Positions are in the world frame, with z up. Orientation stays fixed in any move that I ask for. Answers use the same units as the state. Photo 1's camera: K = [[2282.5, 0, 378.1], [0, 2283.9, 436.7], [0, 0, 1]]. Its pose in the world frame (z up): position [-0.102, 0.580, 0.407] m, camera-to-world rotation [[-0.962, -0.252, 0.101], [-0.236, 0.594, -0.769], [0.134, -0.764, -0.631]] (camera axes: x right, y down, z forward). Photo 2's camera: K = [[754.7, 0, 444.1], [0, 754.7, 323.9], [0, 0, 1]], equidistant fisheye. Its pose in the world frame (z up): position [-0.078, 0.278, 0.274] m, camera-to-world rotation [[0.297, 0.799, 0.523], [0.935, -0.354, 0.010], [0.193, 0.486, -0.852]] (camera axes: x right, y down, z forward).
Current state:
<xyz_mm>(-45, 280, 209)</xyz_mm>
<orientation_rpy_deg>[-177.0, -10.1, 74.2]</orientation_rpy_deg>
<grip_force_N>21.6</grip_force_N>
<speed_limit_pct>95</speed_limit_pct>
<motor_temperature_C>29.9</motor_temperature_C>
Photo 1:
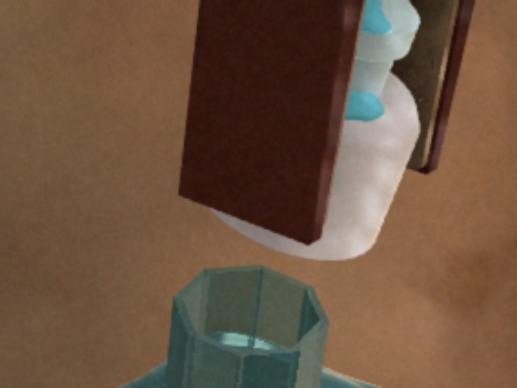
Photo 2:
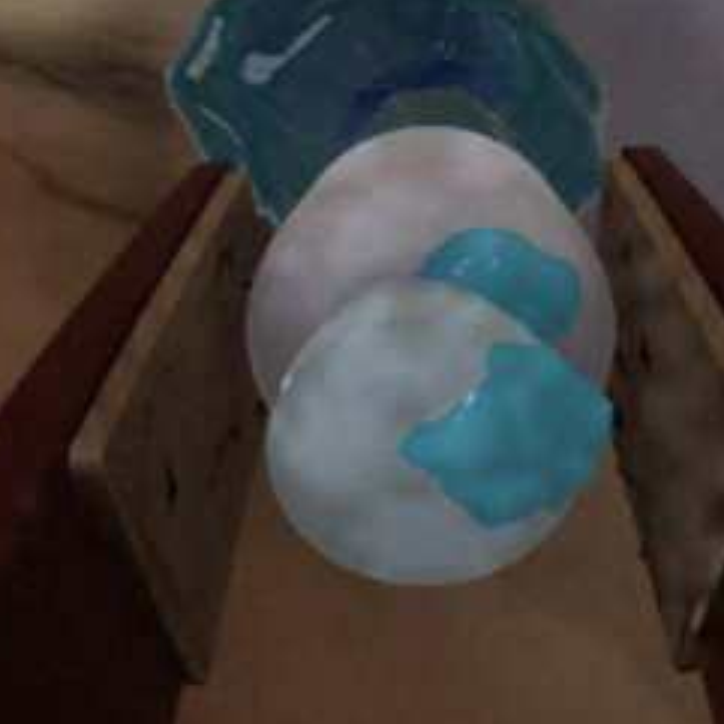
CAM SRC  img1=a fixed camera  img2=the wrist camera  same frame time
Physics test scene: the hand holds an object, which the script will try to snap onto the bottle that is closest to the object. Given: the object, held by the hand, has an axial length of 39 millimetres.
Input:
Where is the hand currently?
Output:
(-45, 280, 209)
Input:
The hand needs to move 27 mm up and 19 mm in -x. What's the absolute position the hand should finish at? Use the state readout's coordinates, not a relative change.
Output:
(-64, 280, 236)
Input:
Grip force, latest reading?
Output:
21.6 N
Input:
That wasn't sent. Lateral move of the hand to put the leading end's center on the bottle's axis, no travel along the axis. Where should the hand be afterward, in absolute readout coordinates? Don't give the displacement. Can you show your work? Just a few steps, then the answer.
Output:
Now at (-45, 280, 209)
Move by (2, 6, 0)
x: -45 + 2 = -43
y: 280 + 6 = 286
z: 209 + 0 = 209
So: (-43, 286, 209)
